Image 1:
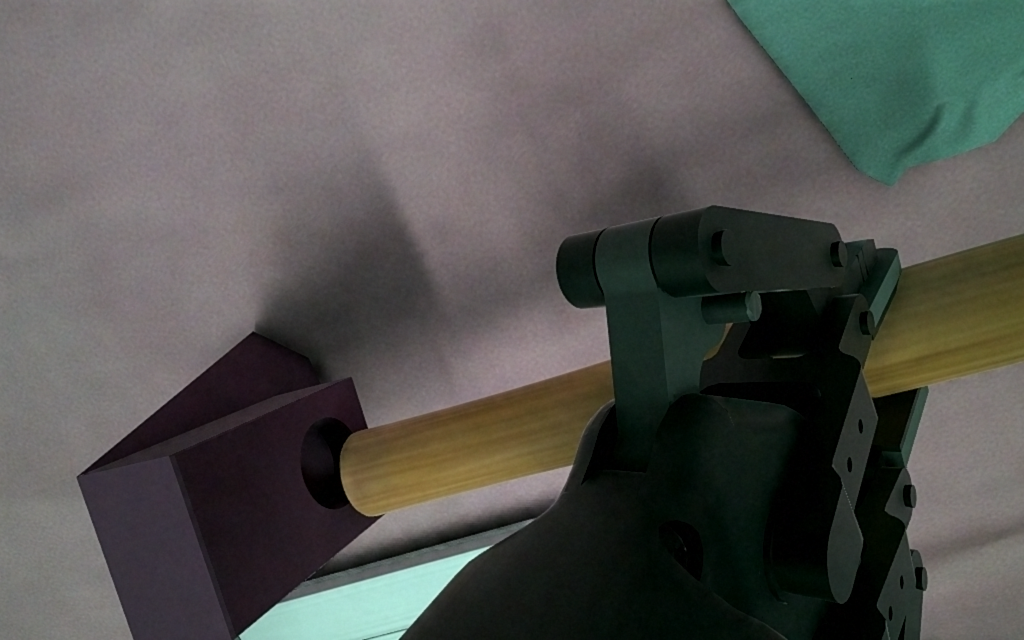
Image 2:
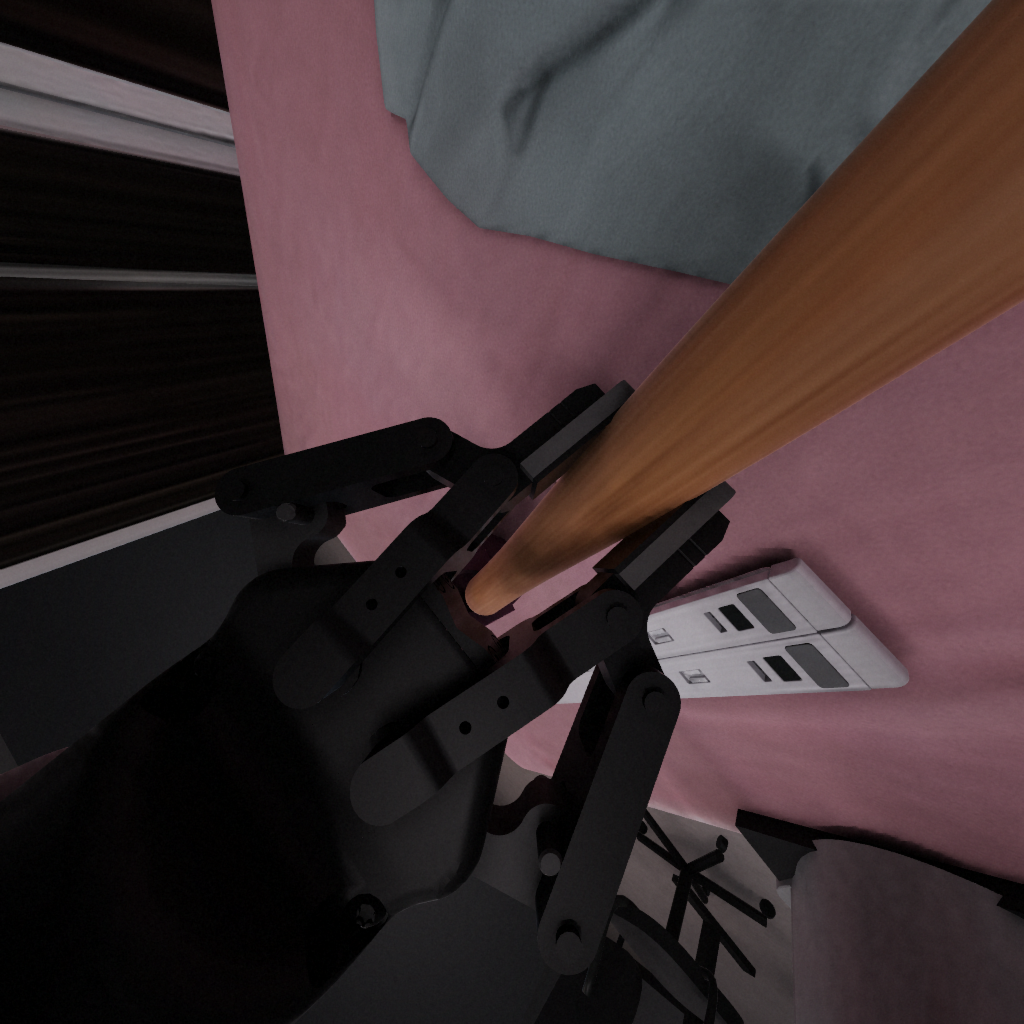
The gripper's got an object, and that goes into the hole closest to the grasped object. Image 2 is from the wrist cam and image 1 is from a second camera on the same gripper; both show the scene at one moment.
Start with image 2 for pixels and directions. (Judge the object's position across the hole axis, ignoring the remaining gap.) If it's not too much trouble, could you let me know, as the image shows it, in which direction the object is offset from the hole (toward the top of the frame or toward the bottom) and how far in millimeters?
Toward the bottom of the frame, 3 mm

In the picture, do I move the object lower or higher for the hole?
Move it higher in the picture.

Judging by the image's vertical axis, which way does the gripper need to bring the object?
Up

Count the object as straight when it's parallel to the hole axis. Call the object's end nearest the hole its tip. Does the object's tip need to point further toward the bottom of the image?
No

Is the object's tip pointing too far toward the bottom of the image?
Yes

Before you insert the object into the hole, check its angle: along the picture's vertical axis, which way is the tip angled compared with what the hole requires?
Down

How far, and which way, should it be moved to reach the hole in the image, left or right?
9 mm left

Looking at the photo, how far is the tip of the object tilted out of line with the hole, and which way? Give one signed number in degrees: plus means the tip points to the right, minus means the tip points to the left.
-5°
